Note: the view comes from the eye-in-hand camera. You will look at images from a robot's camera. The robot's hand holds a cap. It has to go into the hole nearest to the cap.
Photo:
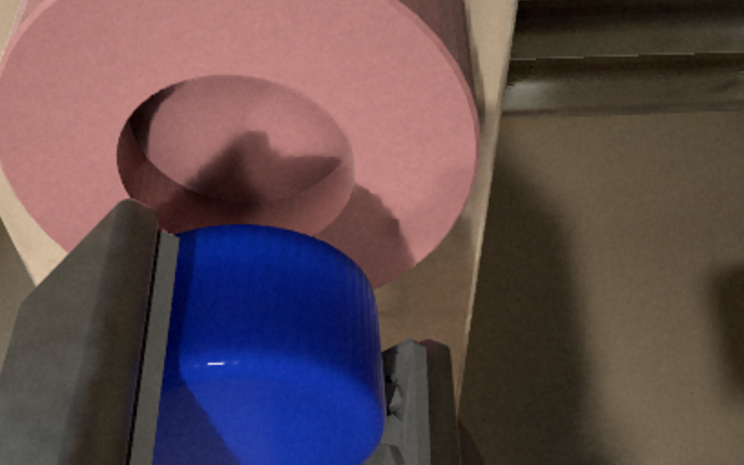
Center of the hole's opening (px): [236, 173]
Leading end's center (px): [242, 315]
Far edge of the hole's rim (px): [229, 251]
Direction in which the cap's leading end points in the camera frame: [-0.03, -0.83, 0.55]
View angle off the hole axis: 44°
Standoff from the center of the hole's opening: 25.4 mm
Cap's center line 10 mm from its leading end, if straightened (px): [236, 387]
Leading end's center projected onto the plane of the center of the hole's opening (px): [255, 162]
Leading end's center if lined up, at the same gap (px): [220, 324]

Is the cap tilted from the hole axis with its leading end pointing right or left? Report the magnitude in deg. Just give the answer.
4° left

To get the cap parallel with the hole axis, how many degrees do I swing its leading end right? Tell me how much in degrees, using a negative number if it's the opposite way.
4

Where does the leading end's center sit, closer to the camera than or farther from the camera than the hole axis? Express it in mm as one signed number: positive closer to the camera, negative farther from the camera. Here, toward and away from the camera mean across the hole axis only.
2.2

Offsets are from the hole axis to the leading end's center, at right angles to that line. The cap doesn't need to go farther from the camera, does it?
Yes, it does.
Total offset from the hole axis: 3.3 mm
